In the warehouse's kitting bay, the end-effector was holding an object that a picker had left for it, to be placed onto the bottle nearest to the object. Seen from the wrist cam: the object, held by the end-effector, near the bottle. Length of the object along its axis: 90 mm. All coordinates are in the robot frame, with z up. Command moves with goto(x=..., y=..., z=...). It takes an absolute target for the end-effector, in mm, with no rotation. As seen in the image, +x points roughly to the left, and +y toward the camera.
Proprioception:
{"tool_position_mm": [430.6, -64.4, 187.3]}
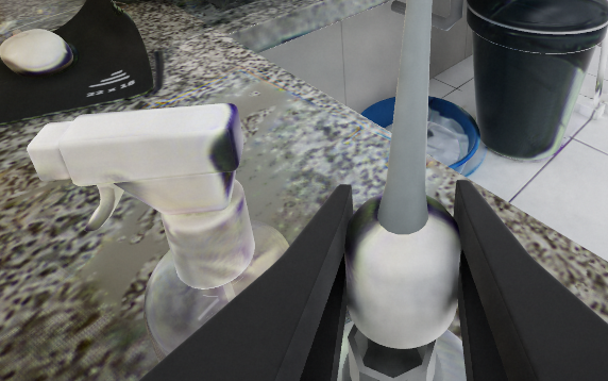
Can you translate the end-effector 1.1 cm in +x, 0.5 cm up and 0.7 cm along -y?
goto(x=441.6, y=-71.4, z=192.3)

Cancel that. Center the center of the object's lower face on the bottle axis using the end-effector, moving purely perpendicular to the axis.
goto(x=432.9, y=-59.1, z=187.3)
